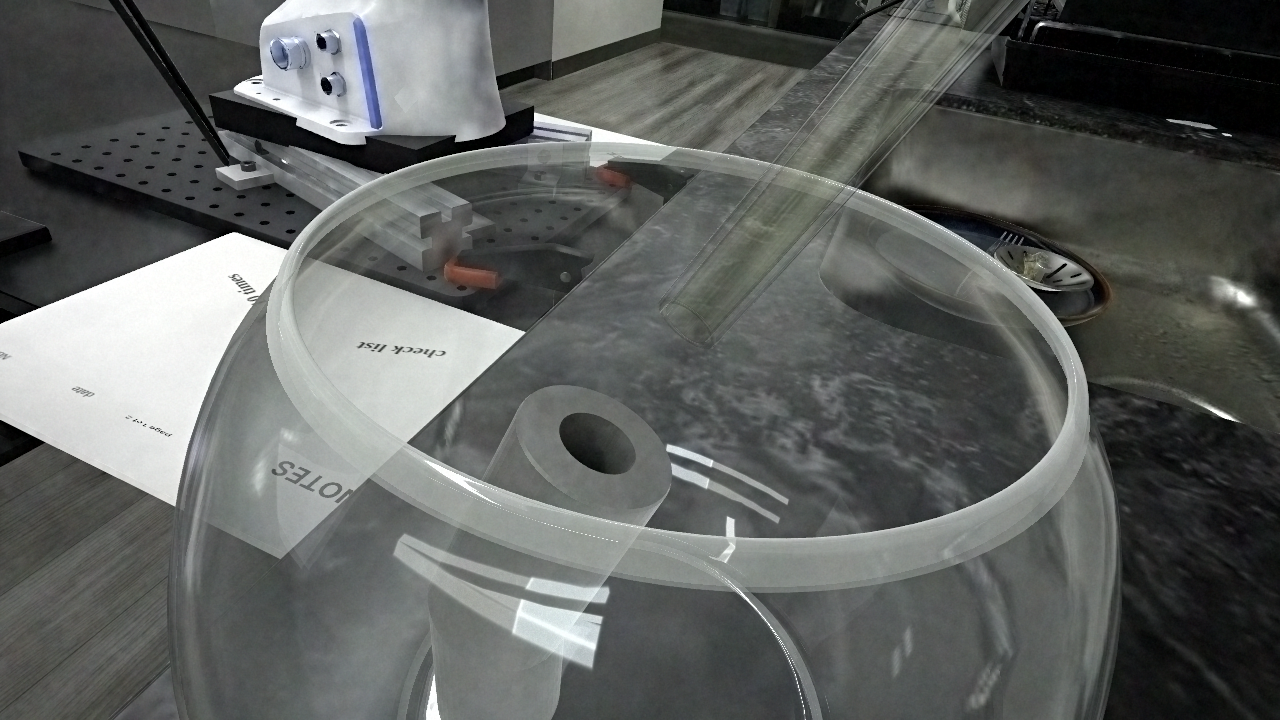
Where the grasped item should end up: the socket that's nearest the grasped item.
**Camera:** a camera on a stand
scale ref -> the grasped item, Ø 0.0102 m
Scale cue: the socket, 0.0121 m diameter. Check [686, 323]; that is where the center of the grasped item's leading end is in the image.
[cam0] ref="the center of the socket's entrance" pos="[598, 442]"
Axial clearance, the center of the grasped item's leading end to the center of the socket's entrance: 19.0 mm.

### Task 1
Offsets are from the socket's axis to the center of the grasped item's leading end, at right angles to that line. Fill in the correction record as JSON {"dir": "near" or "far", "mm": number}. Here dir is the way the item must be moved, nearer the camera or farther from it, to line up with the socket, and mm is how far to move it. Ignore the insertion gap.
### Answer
{"dir": "near", "mm": 9.3}
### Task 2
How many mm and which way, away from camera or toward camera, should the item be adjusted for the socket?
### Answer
9.3 mm toward the camera.
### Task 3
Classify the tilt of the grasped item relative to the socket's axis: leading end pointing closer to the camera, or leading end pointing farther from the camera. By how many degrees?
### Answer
0.2° farther
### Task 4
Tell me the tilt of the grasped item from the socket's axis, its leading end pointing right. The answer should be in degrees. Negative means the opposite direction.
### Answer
-7.8
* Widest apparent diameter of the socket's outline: 84 px
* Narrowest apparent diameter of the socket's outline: 51 px
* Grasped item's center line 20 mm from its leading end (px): [780, 215]
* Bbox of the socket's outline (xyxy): [559, 412, 635, 474]
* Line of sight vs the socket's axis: 53.6°
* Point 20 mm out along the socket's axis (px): [663, 335]
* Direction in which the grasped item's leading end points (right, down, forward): [-0.56, 0.67, 0.49]
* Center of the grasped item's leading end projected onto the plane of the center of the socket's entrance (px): [627, 418]
